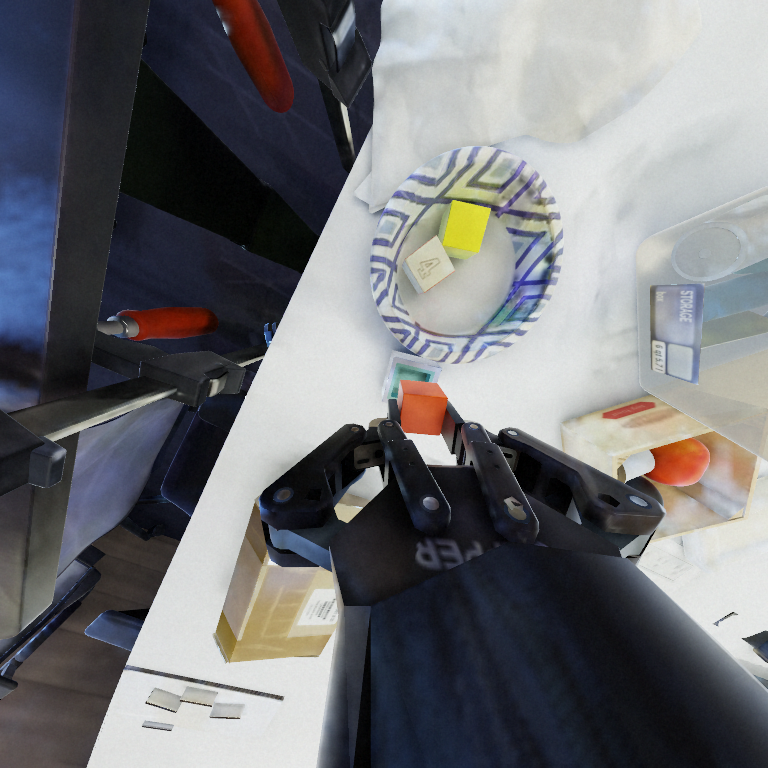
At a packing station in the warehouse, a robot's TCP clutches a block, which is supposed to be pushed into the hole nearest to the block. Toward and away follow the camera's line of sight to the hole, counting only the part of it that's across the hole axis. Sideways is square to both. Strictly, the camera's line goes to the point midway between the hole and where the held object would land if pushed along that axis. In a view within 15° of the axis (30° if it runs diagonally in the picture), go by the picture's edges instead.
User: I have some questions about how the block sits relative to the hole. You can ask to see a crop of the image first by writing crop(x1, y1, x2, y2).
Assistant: crop(360, 340, 460, 440)
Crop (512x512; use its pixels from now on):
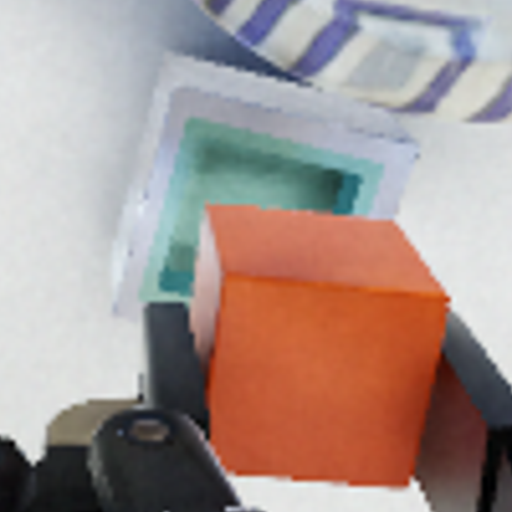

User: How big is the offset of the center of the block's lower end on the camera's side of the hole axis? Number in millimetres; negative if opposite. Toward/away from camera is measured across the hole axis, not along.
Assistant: 0.1

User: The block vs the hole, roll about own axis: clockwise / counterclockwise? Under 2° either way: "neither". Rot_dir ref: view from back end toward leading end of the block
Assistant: counterclockwise

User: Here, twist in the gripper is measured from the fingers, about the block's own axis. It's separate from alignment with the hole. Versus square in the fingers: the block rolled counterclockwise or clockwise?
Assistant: clockwise
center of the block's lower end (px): x=287, y=298
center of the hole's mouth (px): x=258, y=233
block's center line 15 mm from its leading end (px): x=302, y=338
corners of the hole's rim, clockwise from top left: x=199, y=135, x=364, y=176, x=314, y=325, x=156, y=289
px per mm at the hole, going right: 5.5
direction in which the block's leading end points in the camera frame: [-0.01, -0.32, 0.95]
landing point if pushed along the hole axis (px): x=261, y=232
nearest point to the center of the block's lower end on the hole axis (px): x=283, y=299
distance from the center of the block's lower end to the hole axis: 0.6 mm
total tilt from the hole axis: 0°
